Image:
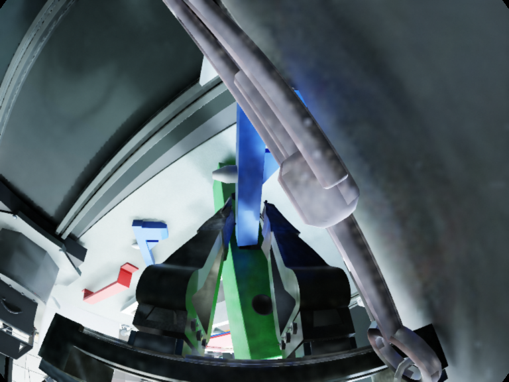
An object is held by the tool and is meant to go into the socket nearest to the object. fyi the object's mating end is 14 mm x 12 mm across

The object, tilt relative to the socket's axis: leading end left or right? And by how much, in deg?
15 deg right

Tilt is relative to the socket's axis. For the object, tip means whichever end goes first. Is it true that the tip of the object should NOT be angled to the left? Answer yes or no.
no

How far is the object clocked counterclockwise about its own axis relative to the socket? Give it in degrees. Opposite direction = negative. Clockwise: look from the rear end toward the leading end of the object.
-2

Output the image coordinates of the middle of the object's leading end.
[246, 239]

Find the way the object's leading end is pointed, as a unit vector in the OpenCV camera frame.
[-0.05, 0.84, 0.55]

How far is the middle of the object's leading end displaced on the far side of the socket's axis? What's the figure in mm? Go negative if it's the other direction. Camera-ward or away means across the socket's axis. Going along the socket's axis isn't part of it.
-3.3

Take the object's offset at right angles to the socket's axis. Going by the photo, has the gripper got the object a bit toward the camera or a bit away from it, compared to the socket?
A bit toward the camera, 3.3 mm.

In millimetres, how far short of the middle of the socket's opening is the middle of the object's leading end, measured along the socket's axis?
4.8 mm

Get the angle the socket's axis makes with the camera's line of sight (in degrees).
42

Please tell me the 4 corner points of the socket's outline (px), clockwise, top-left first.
[236, 234], [256, 235], [259, 249], [239, 248]

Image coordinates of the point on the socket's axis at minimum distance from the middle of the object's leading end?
[250, 237]

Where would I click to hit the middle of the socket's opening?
[248, 241]

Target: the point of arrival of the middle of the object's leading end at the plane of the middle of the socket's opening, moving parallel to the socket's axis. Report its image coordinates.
[244, 243]

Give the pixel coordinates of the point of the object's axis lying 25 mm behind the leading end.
[247, 212]
